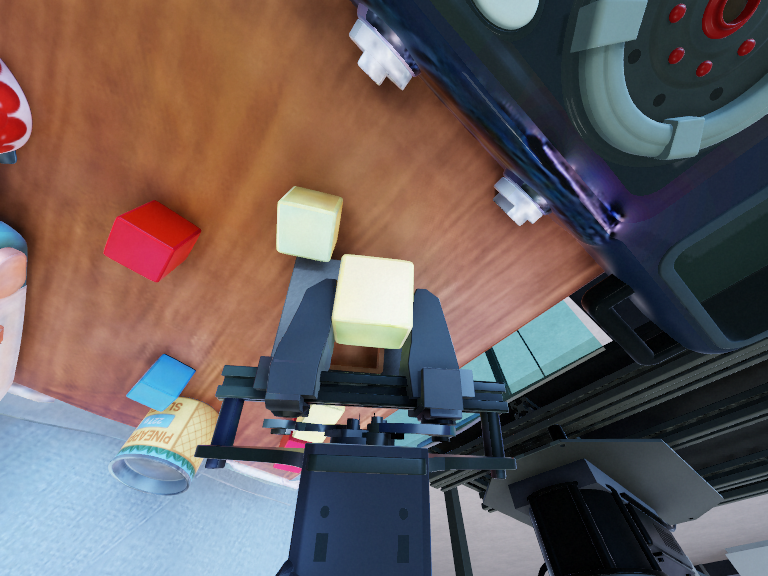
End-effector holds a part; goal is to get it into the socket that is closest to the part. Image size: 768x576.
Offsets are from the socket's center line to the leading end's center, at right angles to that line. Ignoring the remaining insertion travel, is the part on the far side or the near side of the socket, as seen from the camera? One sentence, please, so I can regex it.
It is on the far side.
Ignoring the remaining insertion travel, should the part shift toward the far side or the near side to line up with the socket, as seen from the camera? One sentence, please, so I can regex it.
It should shift toward the near side.
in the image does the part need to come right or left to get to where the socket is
left
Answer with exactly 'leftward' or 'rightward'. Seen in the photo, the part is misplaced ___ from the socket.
rightward
